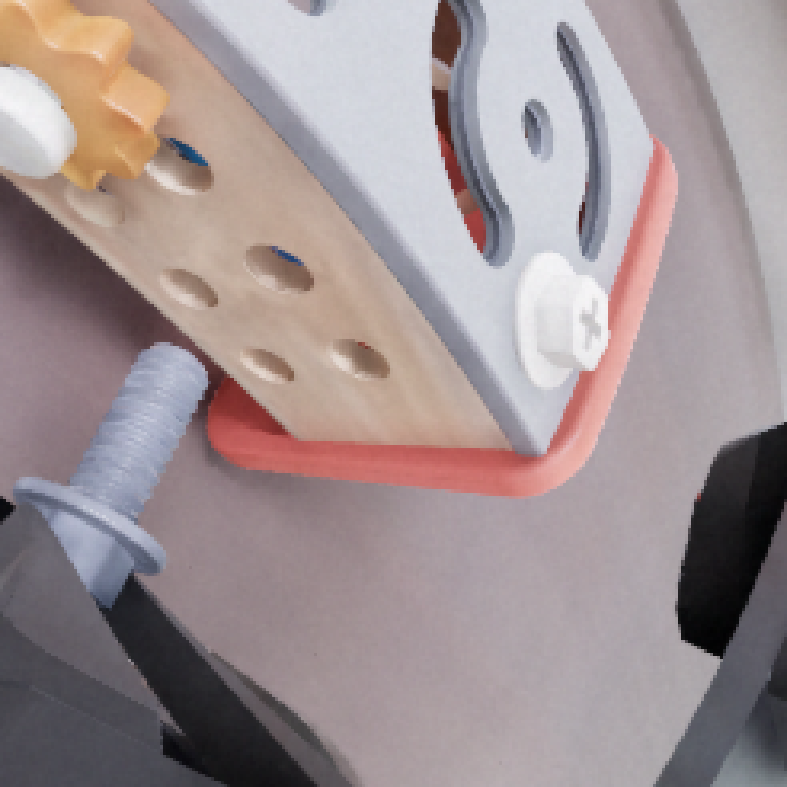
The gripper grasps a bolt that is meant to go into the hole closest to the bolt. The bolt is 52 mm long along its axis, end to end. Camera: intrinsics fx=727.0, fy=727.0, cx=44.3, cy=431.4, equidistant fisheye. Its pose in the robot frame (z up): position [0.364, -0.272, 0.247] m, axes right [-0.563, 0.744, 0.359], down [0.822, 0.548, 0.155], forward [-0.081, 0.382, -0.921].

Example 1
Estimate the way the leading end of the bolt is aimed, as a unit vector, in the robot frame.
[-0.97, 0.02, -0.23]

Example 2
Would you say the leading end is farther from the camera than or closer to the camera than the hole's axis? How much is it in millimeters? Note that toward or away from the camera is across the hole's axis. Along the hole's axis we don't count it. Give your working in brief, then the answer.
Leading end at (179, 363), hole at (278, 270)
Gap along the axis ≈ 33.8 mm
Pushed straight in, it lands at (242, 244)
Its miss has a component of 6.5 px closer to the camera
Scale that way ≈ 2.36 px/mm
Offset = 6.5 / 2.36 = 2.8 mm
Answer: 2.8 mm closer

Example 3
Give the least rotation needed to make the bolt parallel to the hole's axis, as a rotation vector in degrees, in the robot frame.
[0, 4, 1]

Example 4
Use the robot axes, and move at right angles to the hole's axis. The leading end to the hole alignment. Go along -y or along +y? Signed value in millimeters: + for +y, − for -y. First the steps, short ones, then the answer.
Move right ≈ 9.9 mm, along [-0.08, 0.85, 0.52]
Move farther from the camera ≈ 2.7 mm, along [0.14, 0.53, -0.84]
y: 9.9 × 0.85 + 2.7 × 0.53 = 9.8 mm
Answer: +9.8
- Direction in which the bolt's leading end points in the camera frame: [0.48, -0.82, 0.30]
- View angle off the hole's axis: 57°
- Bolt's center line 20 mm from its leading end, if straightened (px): (135, 443)
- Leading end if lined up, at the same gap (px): (218, 390)
